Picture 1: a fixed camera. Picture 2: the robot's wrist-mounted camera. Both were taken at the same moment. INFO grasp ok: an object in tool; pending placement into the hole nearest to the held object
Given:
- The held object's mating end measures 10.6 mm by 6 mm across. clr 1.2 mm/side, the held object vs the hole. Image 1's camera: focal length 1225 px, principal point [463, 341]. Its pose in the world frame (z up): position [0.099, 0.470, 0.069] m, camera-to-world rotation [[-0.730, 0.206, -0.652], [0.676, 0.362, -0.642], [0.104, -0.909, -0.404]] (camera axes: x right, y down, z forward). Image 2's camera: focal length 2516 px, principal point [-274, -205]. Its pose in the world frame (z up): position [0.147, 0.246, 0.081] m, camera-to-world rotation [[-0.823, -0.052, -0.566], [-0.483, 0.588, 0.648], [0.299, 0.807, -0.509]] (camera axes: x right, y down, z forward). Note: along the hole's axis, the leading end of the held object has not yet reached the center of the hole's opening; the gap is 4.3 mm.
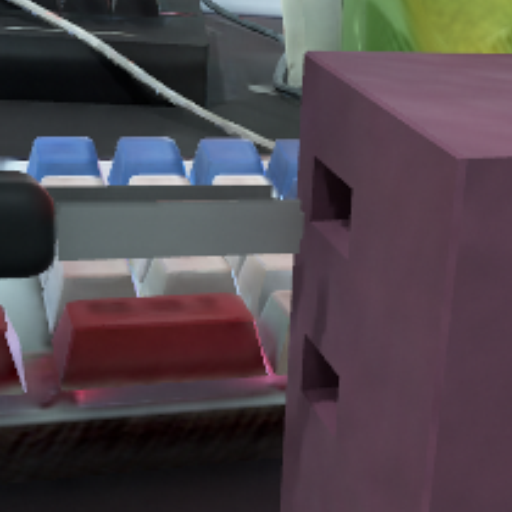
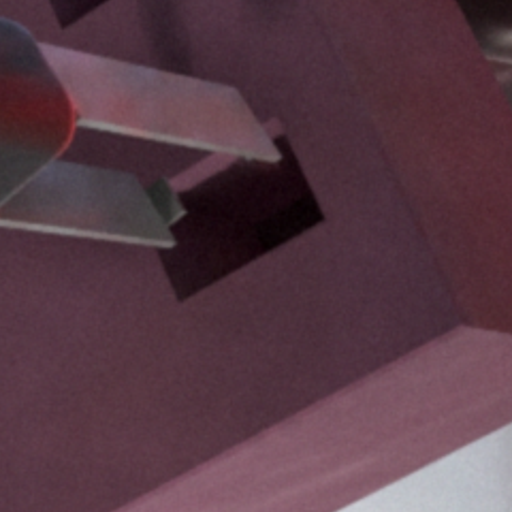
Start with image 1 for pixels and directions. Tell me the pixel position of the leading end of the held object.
[289, 217]
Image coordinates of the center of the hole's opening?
[330, 206]
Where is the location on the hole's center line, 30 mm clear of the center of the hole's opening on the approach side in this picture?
[59, 217]
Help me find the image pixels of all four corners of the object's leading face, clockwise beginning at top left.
[275, 184], [305, 200], [303, 253], [274, 234]
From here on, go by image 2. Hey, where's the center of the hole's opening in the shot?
[227, 209]
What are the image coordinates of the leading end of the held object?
[206, 168]
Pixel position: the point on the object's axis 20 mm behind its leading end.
[53, 141]
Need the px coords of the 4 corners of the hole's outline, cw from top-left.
[134, 200], [276, 115], [325, 219], [179, 303]
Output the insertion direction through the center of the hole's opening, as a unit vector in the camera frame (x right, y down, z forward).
[0.64, 0.23, 0.74]
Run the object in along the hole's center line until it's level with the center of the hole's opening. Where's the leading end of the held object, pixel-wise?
[236, 175]
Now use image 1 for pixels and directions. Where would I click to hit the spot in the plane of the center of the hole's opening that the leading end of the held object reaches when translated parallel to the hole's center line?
[324, 216]
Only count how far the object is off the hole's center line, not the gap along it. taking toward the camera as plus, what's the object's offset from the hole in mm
-2.2 mm
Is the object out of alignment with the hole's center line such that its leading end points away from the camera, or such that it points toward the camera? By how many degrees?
Away, 1°
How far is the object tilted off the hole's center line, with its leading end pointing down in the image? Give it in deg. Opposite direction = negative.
2
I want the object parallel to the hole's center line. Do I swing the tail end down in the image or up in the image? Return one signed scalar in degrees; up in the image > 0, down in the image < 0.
-2
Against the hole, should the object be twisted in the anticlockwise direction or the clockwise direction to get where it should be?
clockwise
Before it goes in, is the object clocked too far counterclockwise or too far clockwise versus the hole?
counterclockwise
